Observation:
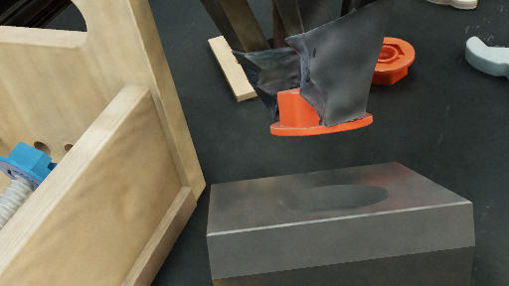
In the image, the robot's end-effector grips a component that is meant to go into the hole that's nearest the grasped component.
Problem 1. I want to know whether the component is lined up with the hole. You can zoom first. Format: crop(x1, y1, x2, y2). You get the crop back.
crop(220, 30, 450, 260)
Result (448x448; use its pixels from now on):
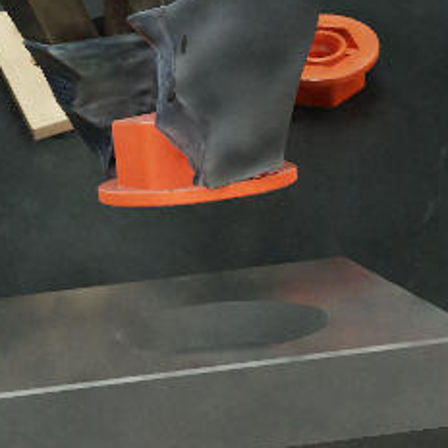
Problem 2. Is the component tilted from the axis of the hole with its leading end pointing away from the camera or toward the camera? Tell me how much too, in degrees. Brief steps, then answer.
If it were straight, the component would be seen about 83° from end-on
It's seen about 82° from end-on
Its back end leans 83 - 82 = 1° toward the camera, so its leading end points away from the camera
Answer: 1° away
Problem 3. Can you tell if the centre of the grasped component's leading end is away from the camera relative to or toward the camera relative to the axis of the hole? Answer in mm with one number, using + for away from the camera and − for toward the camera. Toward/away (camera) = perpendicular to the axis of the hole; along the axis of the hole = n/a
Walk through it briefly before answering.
Leading end at [197, 191], hole at [222, 325]
Gap along the axis ≈ 24.5 mm
Pushed straight in, it lands at [210, 327]
Its miss has a component of 1.8 px toward the camera
Scale that way ≈ 1.33 px/mm
Offset = 1.8 / 1.33 = 1.4 mm
Answer: -1.4
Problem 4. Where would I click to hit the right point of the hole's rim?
[329, 315]
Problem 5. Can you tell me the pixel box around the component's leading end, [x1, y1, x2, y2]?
[99, 175, 297, 208]
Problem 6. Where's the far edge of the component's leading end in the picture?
[196, 179]
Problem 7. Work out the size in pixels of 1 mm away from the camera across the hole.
1.3
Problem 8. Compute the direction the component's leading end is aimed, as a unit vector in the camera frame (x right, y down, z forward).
[0.13, 0.98, 0.14]
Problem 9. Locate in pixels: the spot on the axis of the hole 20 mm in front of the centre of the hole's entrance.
[211, 214]
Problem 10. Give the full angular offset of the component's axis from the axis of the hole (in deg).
1
